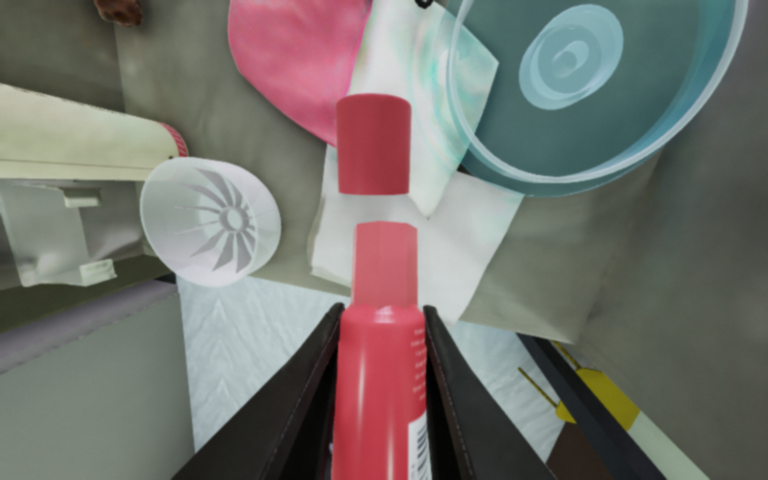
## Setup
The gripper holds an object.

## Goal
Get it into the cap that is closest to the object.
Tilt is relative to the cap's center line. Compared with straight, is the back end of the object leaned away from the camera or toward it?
Toward the camera

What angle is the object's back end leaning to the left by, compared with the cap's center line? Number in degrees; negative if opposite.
1

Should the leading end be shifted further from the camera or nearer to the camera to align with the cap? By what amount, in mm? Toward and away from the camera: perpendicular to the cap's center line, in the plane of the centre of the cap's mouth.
Can't tell exactly from this view: probably between 4 mm nearer and 22 mm further. I'd look again from closer, or from another side.

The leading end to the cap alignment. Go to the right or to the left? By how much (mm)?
5 mm left

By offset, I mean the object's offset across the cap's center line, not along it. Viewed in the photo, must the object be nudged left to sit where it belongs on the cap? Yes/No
Yes
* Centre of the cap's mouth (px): (374, 192)
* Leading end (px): (384, 228)
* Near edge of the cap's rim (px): (373, 195)
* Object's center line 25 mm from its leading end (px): (383, 286)
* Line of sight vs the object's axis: 78 degrees

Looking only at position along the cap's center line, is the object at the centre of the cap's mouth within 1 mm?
No
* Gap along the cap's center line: 15 mm
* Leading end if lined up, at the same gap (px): (374, 222)
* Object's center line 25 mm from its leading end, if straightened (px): (384, 279)
